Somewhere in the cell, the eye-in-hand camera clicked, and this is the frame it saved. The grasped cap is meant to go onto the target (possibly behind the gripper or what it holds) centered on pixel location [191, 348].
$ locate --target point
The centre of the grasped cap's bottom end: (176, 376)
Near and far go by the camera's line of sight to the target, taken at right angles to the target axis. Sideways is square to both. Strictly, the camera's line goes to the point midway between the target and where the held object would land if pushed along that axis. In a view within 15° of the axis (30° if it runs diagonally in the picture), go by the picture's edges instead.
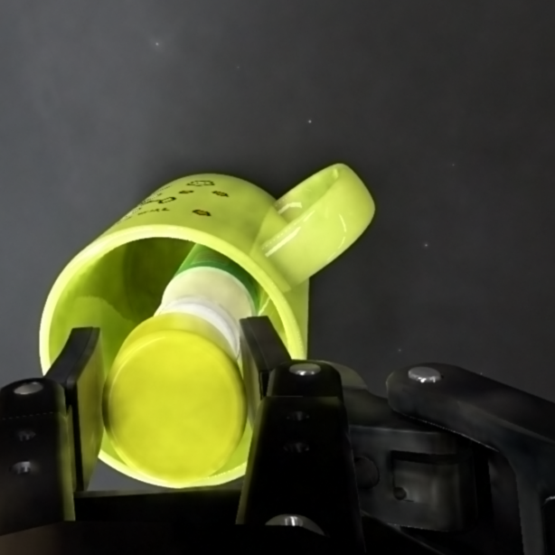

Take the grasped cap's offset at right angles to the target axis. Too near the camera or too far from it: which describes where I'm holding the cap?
Too near the camera.
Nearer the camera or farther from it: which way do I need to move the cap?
Farther from it.
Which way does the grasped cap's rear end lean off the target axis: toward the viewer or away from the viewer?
Toward
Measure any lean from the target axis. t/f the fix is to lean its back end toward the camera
false
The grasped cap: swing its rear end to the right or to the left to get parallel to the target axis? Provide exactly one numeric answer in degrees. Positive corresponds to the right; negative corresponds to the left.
-4
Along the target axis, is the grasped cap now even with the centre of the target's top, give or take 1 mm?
No
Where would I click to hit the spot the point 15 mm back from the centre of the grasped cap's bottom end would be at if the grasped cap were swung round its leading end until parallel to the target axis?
(162, 407)
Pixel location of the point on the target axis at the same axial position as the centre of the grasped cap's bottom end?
(176, 383)
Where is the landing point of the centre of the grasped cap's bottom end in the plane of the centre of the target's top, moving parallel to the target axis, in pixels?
(192, 342)
